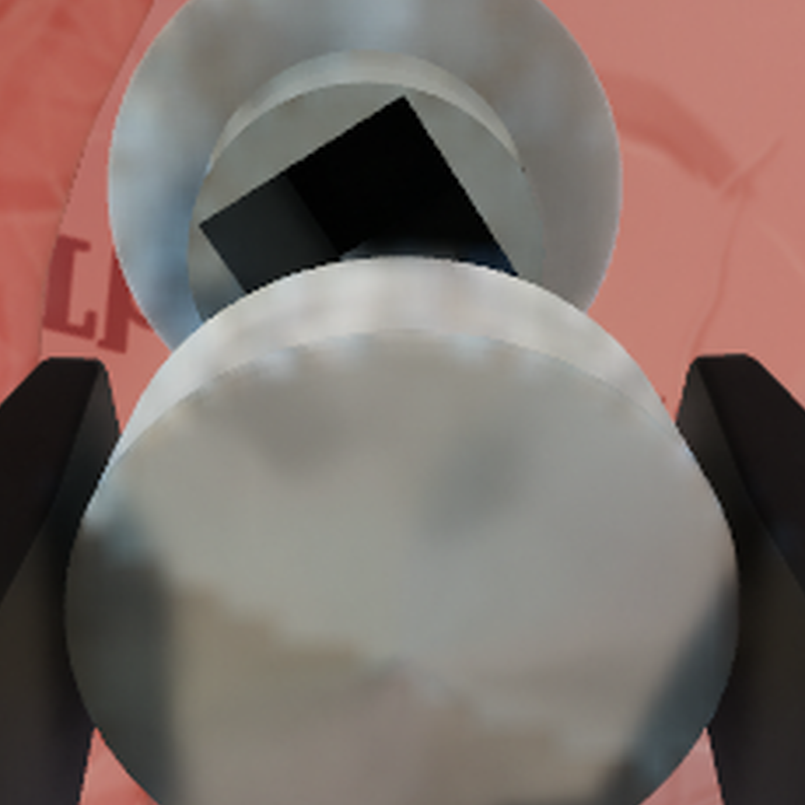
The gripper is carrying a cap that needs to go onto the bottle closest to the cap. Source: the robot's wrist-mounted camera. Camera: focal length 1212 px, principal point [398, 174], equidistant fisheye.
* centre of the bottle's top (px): [365, 261]
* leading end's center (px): [399, 537]
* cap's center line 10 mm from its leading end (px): [403, 615]
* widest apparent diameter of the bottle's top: 358 px
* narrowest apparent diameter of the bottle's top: 340 px
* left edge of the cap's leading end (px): [112, 538]
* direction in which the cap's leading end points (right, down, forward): [-0.02, -0.20, 0.98]
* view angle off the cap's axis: 28.7°
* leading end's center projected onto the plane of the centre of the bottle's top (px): [391, 386]

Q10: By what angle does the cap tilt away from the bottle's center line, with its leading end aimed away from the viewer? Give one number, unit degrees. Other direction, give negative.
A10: 0.0

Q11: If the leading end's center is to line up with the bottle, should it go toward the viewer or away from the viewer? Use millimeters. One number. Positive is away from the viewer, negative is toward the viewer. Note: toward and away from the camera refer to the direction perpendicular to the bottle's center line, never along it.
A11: -12

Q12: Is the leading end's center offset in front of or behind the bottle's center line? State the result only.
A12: behind
